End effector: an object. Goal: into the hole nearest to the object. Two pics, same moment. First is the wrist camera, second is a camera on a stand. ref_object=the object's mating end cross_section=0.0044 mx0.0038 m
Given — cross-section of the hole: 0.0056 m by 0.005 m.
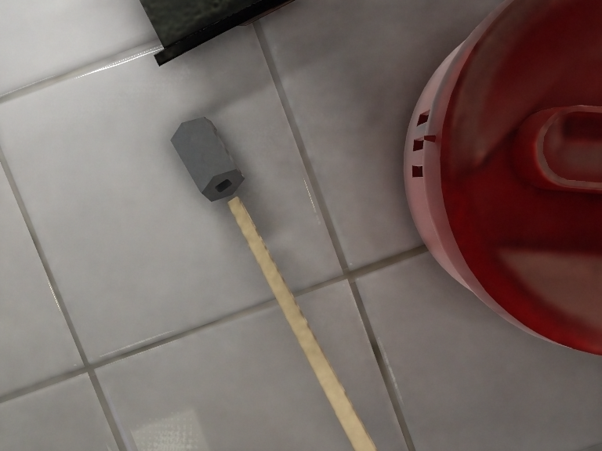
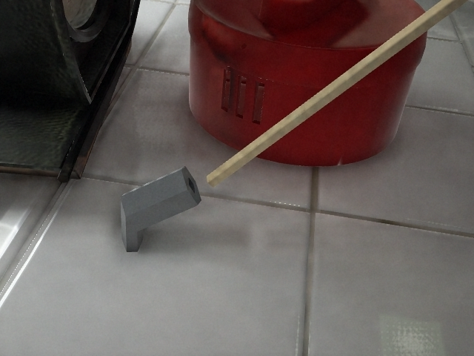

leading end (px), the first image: (234,202)
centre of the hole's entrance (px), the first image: (223,185)
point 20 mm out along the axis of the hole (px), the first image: (249,229)
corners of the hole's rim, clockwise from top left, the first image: (214,187), (227,178), (232,184), (219,193)
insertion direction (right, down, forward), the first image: [-0.49, -0.76, 0.43]
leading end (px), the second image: (210,181)
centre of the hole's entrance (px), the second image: (191,185)
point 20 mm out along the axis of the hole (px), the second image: (239,164)
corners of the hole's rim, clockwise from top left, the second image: (188,176), (194,185), (195,194), (189,185)
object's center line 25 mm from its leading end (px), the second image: (261,143)
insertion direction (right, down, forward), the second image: [-0.90, 0.39, 0.17]
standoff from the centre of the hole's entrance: 7 mm
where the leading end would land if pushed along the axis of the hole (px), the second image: (194,188)
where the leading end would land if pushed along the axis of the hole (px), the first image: (225,187)
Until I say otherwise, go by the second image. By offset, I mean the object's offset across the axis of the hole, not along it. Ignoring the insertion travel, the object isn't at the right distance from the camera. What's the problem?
It's too far from the camera.
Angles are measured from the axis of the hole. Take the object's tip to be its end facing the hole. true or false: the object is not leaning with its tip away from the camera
false
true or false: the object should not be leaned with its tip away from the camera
true
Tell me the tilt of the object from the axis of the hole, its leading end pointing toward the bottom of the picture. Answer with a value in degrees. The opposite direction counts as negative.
12
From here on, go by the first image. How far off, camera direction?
2 mm too far from the camera.
